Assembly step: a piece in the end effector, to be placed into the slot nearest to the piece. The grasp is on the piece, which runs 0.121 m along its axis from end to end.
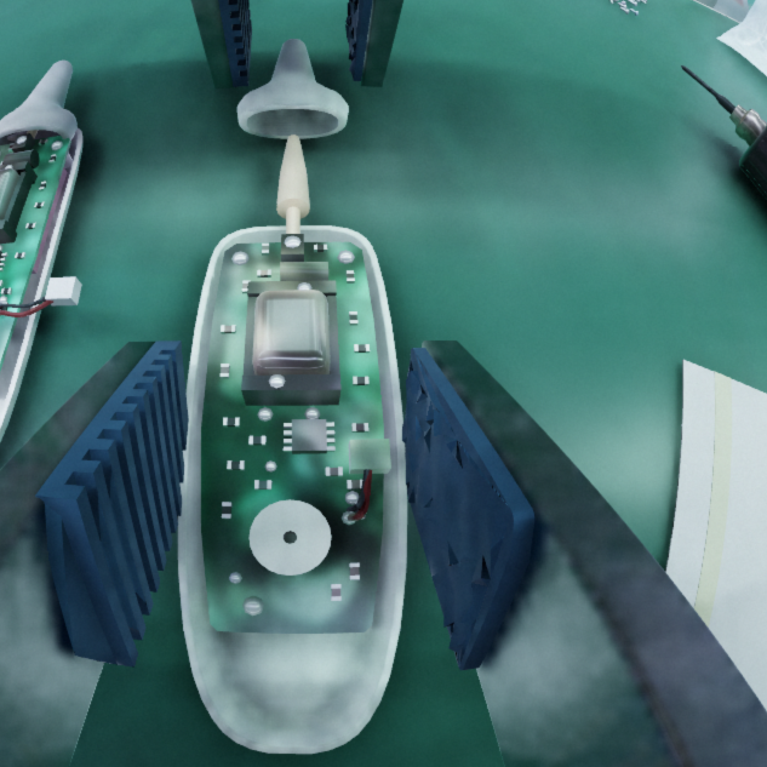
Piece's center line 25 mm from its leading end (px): (293, 211)
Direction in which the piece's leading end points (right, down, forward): [0.01, -0.88, 0.48]
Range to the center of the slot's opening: 12.1 cm
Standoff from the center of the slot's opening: 3.5 mm
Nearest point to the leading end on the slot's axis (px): (292, 132)
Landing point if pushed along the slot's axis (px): (293, 129)

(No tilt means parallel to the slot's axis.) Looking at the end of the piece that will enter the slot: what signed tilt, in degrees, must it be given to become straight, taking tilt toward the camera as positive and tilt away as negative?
8°

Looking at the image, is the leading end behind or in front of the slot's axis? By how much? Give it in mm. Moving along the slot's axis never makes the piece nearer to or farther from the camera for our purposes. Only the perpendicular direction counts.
2.3 mm behind

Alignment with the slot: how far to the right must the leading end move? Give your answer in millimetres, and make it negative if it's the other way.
-0.3
